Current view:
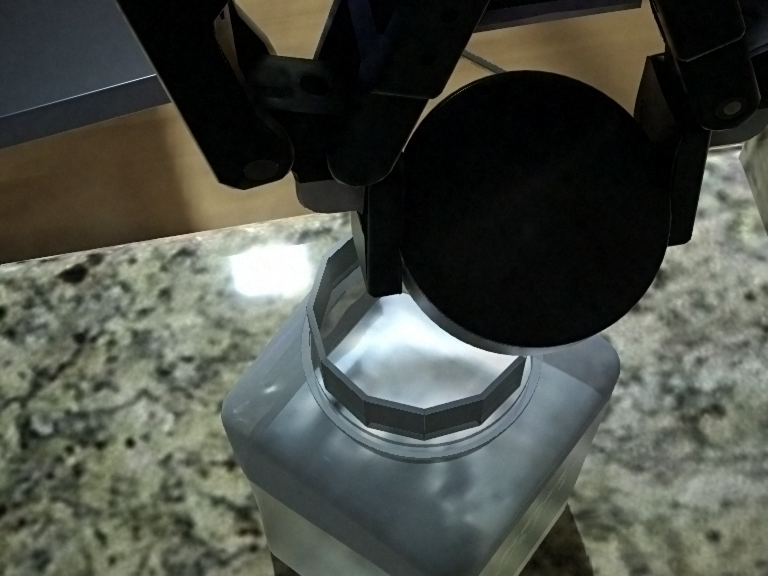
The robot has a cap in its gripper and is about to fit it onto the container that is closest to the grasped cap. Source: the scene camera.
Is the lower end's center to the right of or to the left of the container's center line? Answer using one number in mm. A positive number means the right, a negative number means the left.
18.8

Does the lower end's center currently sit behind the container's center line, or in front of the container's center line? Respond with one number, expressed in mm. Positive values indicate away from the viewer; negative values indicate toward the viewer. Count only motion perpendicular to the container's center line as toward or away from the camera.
15.2

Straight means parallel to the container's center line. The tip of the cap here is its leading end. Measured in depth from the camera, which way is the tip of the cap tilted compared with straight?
Away from the camera
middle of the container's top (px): (422, 306)
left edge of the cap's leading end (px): (388, 210)
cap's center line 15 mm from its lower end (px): (530, 211)
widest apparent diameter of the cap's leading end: 264 px
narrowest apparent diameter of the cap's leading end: 253 px
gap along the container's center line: 12.2 mm
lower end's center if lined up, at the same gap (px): (422, 281)
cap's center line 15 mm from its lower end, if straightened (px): (525, 187)
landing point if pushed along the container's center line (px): (515, 251)
